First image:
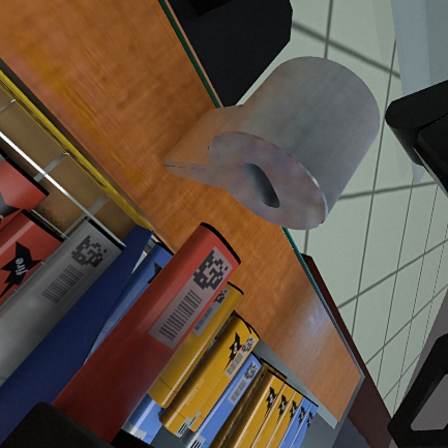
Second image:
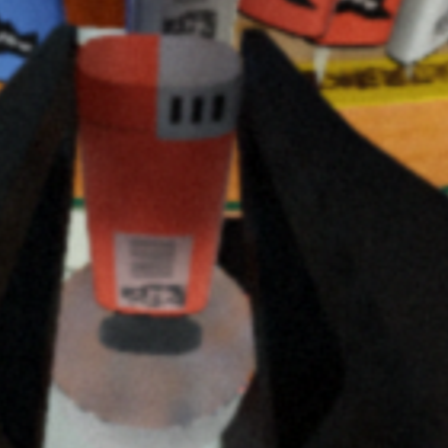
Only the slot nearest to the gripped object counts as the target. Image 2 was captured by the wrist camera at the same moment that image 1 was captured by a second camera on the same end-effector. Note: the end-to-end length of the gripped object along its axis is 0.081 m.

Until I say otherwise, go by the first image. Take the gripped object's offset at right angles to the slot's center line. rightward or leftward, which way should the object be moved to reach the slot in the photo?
leftward
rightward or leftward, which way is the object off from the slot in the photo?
rightward
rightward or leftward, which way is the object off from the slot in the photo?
rightward
